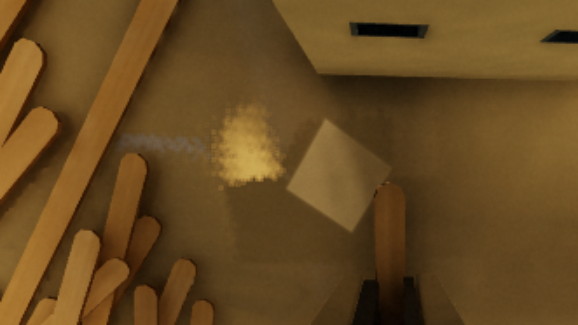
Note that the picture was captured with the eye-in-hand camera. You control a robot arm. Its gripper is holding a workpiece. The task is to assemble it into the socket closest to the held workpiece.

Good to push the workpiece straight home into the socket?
No. Roll the workpiece 9 deg counterclockwise, as seen from its tail end. Then slide it straight in.
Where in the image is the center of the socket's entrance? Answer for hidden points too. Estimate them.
[388, 30]
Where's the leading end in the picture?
[388, 181]
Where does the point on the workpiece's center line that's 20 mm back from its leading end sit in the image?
[390, 289]
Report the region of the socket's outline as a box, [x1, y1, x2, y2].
[356, 23, 421, 37]
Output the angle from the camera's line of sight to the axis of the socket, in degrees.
75 deg
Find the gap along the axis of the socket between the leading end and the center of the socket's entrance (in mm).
21.9 mm
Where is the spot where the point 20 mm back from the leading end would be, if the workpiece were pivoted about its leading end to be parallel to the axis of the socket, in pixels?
[389, 289]
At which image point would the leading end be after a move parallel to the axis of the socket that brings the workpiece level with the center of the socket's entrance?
[388, 31]
